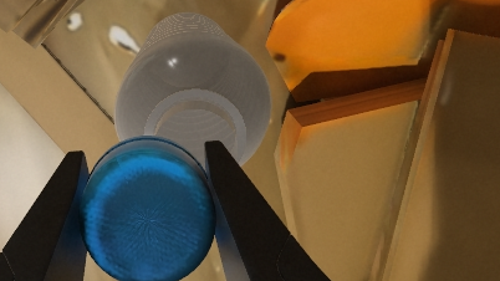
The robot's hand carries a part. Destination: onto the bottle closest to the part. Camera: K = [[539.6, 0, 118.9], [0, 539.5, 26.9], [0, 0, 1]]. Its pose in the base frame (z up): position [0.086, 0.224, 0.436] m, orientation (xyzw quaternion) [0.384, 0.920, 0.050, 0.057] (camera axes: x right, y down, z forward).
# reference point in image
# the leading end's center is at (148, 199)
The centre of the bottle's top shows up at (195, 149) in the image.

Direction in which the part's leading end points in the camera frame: [0.07, 0.03, 1.00]
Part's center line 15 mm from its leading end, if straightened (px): (147, 229)
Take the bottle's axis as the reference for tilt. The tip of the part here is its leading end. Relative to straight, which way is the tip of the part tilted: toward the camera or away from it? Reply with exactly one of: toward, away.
away
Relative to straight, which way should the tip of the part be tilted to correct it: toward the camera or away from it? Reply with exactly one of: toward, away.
toward
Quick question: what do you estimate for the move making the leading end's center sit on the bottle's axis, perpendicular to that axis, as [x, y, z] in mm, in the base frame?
[-10.7, 9.2, 0.0]
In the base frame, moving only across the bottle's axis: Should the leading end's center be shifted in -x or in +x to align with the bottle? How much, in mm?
-x, 10.7 mm
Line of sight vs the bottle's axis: 21°
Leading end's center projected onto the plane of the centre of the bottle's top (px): (149, 152)
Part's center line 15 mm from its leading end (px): (147, 218)
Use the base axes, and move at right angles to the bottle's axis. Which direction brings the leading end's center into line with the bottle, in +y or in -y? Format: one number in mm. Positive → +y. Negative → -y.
9.2
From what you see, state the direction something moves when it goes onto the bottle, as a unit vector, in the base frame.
[0.00, 0.00, -1.00]
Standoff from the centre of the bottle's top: 32.6 mm
